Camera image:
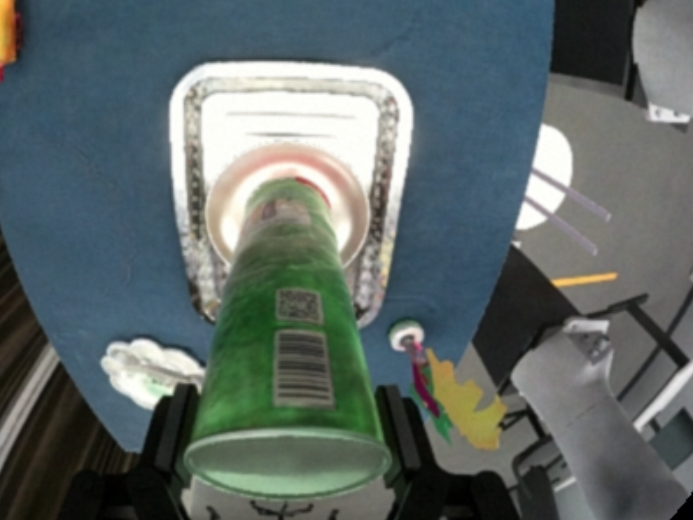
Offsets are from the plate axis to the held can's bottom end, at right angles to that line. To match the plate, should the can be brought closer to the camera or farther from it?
Farther
